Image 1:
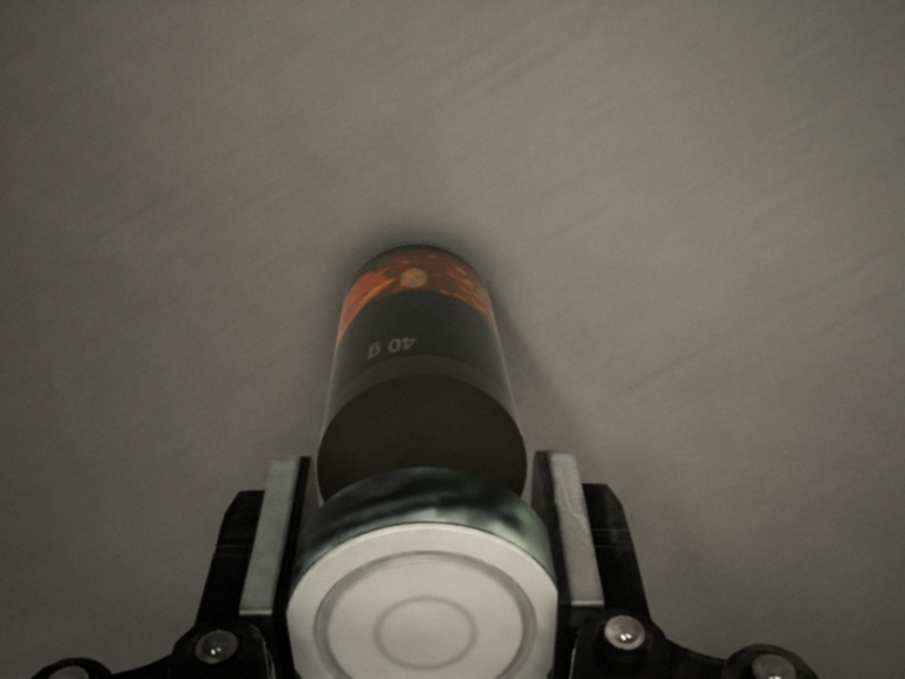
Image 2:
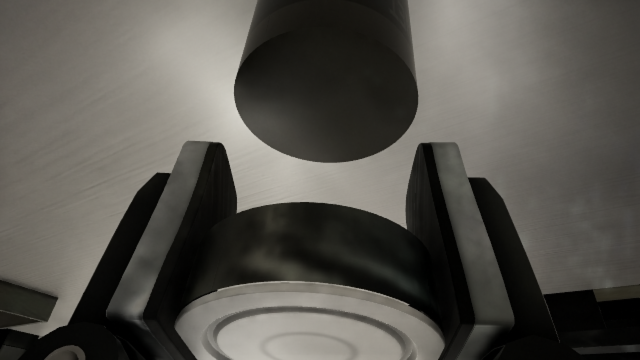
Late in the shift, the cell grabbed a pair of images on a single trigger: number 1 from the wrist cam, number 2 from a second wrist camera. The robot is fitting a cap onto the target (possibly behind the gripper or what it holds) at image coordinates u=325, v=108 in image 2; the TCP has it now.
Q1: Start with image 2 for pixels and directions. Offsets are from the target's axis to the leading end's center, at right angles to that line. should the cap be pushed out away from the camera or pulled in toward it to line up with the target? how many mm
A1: pulled in toward the camera, 3.5 mm
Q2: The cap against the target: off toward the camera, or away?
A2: away
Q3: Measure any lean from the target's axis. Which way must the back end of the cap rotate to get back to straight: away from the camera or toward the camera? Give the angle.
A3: Away from the camera, 8°
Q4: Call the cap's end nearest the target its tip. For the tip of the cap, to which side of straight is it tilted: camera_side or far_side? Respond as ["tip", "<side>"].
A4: ["tip", "far_side"]
